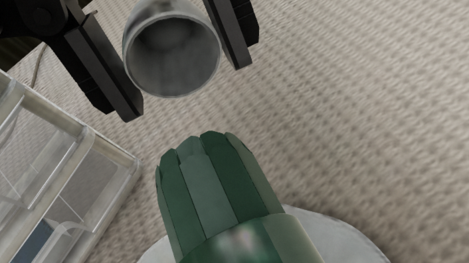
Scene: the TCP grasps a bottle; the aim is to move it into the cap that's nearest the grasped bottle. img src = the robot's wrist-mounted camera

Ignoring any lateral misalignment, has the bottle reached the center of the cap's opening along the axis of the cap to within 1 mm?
No
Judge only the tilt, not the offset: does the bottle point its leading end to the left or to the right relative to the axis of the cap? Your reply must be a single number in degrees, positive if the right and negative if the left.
-6
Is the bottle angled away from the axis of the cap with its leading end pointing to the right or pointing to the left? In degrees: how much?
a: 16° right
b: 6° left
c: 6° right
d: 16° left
b
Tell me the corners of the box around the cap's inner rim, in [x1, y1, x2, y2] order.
[129, 17, 217, 95]
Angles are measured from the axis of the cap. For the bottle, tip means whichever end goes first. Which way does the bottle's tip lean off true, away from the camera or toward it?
Toward
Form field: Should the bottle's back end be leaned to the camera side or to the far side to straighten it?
The back end should be leaned 10° to the camera side.
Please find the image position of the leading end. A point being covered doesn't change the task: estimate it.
(199, 160)
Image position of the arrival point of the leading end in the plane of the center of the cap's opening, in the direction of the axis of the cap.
(178, 89)
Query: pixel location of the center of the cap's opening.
(174, 59)
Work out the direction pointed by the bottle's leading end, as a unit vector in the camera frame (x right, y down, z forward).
[-0.37, -0.71, 0.60]
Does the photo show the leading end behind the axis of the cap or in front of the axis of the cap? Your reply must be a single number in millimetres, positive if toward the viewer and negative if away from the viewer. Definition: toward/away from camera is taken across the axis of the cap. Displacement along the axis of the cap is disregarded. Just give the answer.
-14
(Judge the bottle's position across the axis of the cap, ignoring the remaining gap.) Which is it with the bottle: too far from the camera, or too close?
Too far from the camera, 14 mm.
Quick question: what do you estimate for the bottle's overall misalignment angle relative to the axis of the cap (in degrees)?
11°
